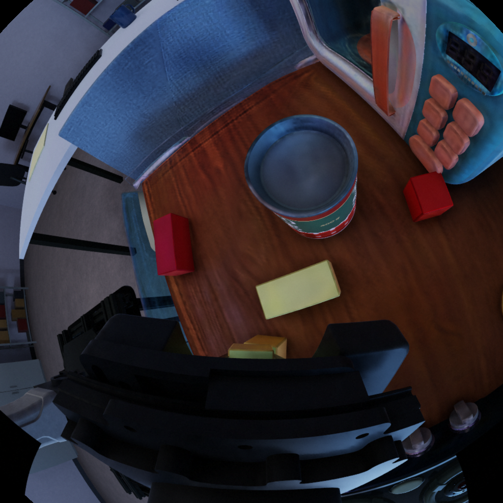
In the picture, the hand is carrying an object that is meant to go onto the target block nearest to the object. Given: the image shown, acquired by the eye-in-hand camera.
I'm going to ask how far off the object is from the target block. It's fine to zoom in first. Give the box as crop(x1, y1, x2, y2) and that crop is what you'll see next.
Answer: crop(200, 320, 300, 420)
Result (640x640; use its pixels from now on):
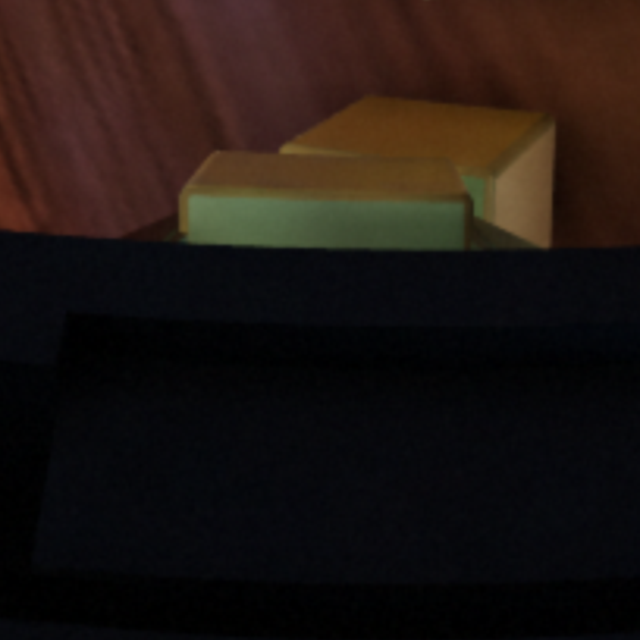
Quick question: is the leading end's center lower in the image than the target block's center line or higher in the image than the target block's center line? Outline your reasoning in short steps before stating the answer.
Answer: Leading end at (329, 276), target block at (380, 263)
Gap along the axis ≈ 16.3 mm
Pushed straight on, it lands at (382, 234)
Its miss has a component of 29.4 px up in the image
Scale that way ≈ 7.09 px/mm
Offset = 29.4 / 7.09 = 4.1 mm
Answer: higher
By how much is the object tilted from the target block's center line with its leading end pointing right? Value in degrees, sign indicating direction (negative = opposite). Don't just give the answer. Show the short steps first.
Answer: Leading end at (329, 276)
10 mm back along its center line: (329, 295)
If it were straight, that would be at (292, 305)
The difference has a component of 33.2 px right
At about 8.31 px/mm, that's 33.2 / 8.31 = 4.0 mm
Its tail end leans asin(4.0 / 10) = 24° that way, so its leading end points left
Answer: -24
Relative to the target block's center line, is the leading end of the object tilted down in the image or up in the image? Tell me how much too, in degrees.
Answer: down, 9 degrees
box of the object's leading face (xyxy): [204, 149, 455, 396]
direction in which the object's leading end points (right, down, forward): [0.00, 0.26, 0.97]
